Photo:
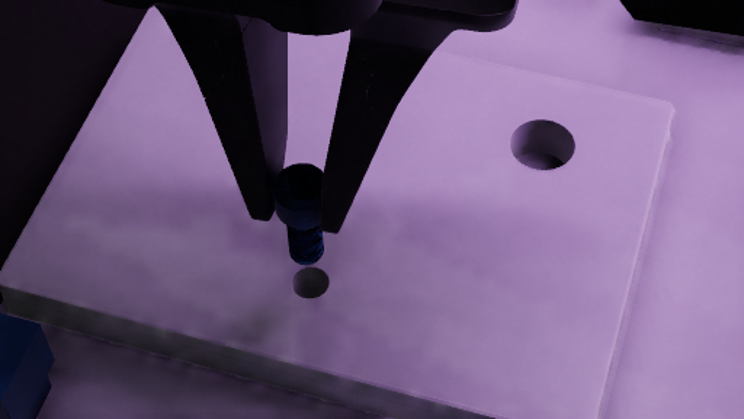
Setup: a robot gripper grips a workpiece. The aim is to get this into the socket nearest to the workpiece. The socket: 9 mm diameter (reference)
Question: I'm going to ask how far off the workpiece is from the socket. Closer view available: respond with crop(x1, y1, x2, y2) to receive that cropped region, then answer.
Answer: crop(240, 180, 420, 360)
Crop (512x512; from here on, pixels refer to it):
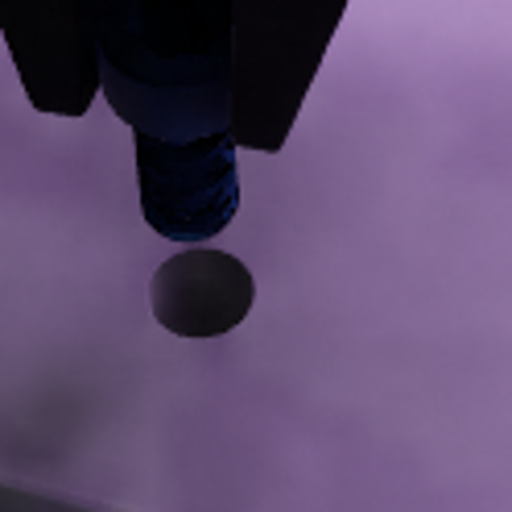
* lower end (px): (190, 202)
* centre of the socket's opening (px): (200, 292)
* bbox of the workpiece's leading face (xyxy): [141, 159, 239, 246]
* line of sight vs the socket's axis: 34°
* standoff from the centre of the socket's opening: 13 mm
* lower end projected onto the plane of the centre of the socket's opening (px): (199, 291)
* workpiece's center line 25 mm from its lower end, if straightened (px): (171, 18)
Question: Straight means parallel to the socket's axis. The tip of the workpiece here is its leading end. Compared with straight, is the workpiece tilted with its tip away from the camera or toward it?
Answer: It's tilted with its tip away from the camera.
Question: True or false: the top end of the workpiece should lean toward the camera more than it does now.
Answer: False
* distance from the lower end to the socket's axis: 0 mm
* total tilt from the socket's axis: 6°
